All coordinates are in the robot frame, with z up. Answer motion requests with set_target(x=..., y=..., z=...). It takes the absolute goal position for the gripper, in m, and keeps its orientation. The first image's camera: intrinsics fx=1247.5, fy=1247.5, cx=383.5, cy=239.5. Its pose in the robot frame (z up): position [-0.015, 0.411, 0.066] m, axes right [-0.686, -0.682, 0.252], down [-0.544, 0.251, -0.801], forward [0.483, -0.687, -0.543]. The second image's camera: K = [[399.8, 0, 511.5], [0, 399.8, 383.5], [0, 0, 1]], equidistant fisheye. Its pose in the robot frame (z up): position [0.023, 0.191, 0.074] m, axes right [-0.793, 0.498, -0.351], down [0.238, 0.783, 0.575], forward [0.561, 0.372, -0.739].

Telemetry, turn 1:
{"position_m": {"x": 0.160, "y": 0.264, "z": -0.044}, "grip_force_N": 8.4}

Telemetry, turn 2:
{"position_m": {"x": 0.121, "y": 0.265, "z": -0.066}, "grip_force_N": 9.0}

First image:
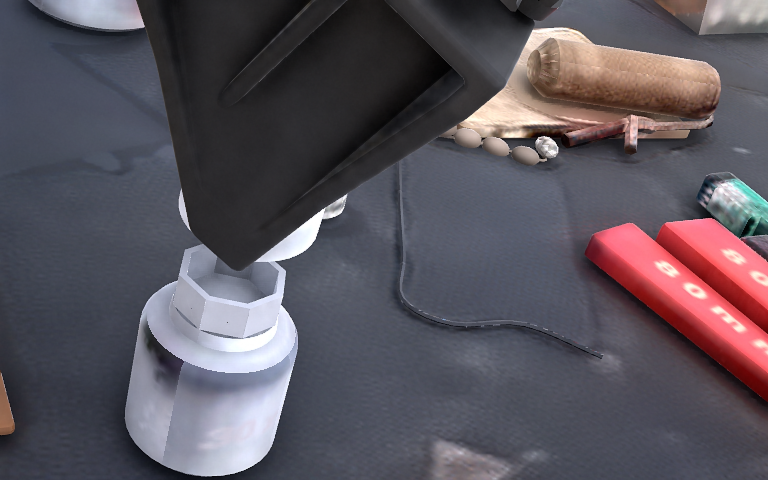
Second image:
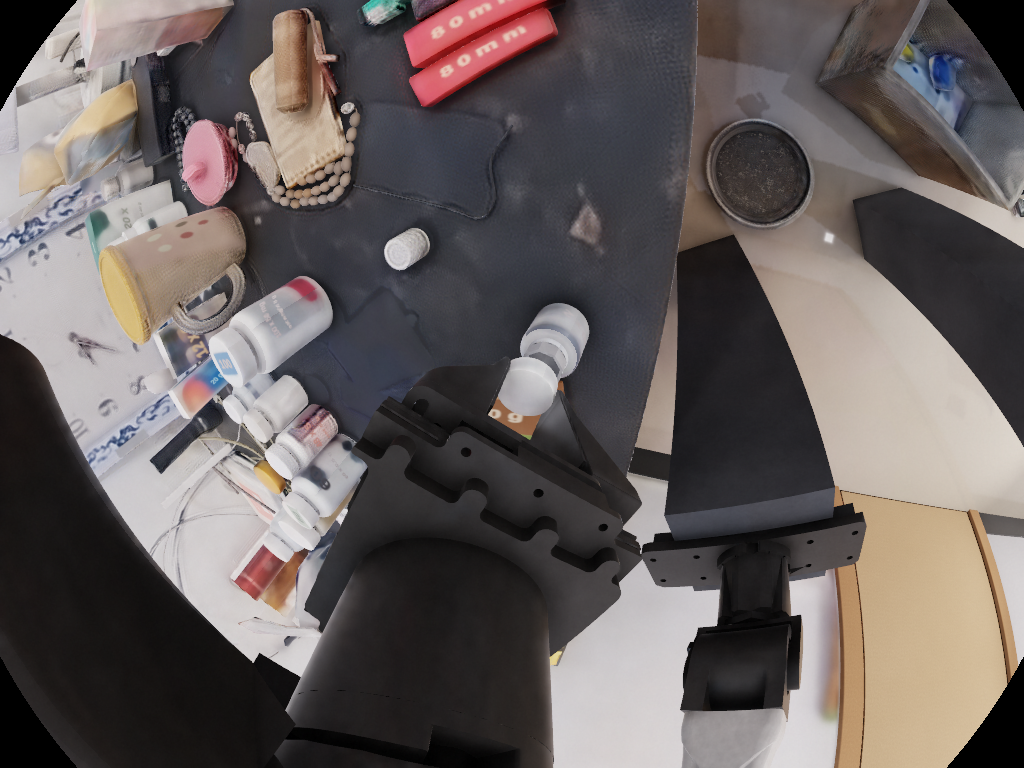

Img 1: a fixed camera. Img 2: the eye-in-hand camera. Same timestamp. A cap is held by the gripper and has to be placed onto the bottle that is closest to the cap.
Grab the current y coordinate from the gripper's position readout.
0.265
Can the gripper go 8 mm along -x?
set_target(x=0.113, y=0.265, z=-0.066)
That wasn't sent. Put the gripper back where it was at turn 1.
set_target(x=0.160, y=0.264, z=-0.044)
